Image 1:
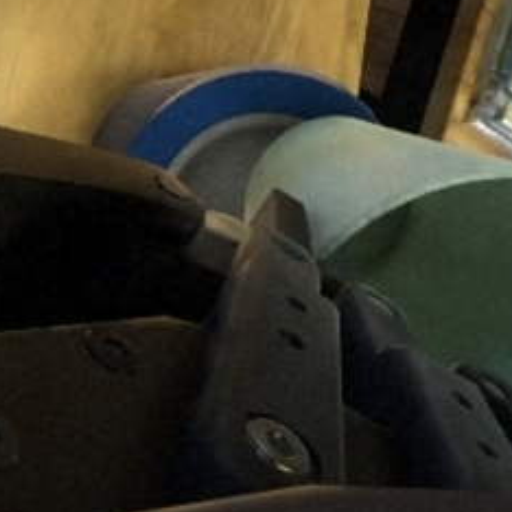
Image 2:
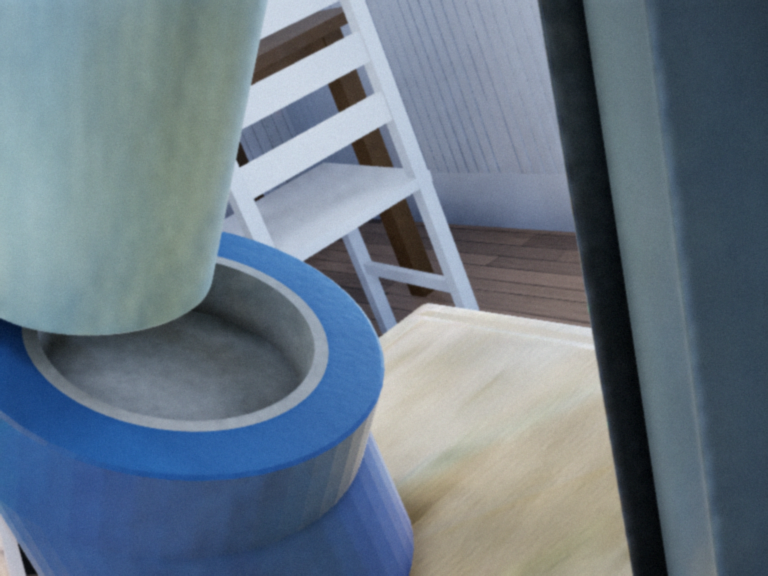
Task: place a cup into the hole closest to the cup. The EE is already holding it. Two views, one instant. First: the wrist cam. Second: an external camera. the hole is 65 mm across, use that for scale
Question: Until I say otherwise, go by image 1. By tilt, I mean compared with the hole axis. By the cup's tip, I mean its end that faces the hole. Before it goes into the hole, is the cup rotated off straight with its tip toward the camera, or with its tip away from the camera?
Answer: It's rotated with its tip toward the camera.
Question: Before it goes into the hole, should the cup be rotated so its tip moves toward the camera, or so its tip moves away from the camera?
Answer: It should be rotated so its tip moves away from the camera.
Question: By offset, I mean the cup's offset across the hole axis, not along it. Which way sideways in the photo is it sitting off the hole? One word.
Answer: right
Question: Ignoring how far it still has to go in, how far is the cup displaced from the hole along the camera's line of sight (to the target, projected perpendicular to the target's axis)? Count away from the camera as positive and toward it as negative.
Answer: -5.7 mm
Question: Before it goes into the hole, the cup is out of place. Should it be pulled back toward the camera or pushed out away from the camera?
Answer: Pushed out
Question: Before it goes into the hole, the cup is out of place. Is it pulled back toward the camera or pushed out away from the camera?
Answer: Pulled back
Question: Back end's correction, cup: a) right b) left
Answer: b
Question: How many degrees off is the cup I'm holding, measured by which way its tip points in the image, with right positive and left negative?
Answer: -8°
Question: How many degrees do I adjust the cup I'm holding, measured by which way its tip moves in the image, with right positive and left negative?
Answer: 8°
